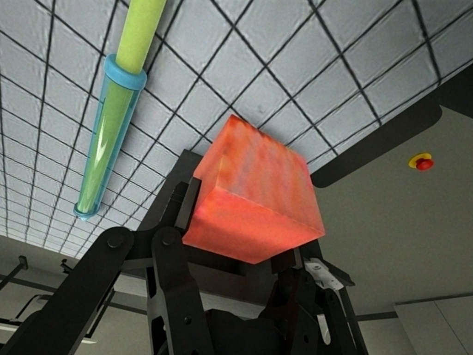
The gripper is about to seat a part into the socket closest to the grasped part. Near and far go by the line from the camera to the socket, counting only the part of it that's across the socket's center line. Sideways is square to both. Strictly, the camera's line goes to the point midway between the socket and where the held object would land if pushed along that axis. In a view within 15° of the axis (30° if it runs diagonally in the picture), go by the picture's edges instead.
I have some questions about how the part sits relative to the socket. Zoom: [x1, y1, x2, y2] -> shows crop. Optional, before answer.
[60, 120, 270, 330]
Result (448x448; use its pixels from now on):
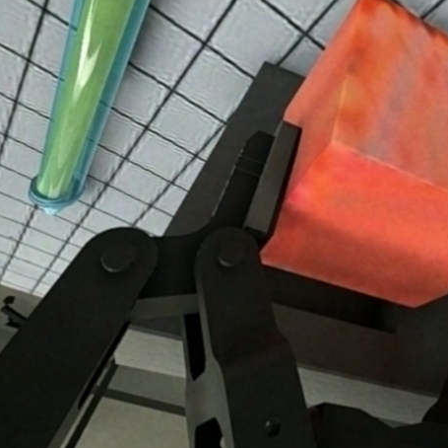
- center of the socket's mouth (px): [322, 221]
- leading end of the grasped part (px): [345, 201]
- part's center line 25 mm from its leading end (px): [375, 172]
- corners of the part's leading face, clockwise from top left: [286, 109], [415, 167], [416, 310], [233, 256]
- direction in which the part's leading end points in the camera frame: [-0.51, 0.58, 0.64]
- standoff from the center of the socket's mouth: 10.8 mm
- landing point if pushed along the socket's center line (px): [336, 214]
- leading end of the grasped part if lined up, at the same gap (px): [330, 208]
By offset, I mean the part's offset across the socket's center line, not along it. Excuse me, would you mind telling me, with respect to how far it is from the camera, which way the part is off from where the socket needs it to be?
Too far from the camera
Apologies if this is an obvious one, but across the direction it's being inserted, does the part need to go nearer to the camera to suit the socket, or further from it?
nearer
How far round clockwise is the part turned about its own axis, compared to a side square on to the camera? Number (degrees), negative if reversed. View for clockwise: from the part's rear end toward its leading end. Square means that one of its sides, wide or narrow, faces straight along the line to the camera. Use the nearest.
-31
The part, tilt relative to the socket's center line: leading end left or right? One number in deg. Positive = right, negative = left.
-8
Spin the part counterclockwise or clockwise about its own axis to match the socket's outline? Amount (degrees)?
2° clockwise
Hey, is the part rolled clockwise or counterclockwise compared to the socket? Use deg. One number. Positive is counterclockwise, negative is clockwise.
2
